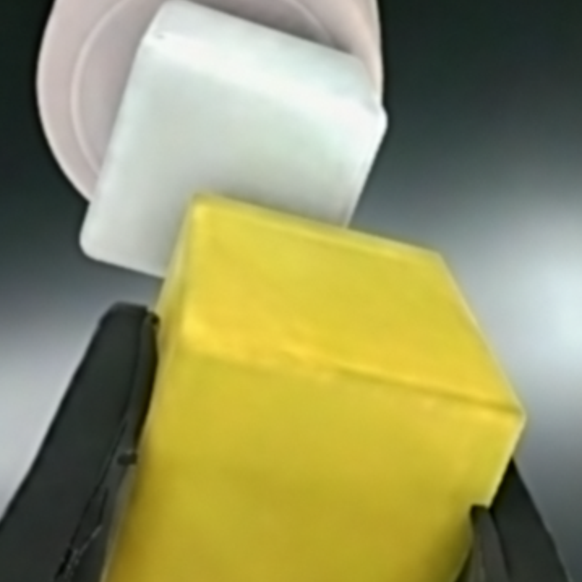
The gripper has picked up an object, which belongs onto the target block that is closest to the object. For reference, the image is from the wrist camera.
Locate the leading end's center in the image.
[280, 335]

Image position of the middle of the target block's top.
[233, 190]

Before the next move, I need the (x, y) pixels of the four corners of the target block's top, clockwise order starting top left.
[145, 40], [392, 119], [309, 321], [76, 260]

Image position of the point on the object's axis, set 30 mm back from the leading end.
[299, 502]

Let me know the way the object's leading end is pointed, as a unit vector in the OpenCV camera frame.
[-0.12, -0.27, 0.96]

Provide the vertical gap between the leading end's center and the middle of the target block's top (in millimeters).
3 mm

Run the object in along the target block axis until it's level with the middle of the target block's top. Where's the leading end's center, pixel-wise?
[279, 321]

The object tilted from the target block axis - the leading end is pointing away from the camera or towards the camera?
Away

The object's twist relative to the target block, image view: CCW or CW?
CCW

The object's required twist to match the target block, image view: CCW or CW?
CW

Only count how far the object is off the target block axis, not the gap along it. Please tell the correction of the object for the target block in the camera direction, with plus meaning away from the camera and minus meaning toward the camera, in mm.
-20 mm

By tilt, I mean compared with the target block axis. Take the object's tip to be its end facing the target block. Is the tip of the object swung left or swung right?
It's swung left.
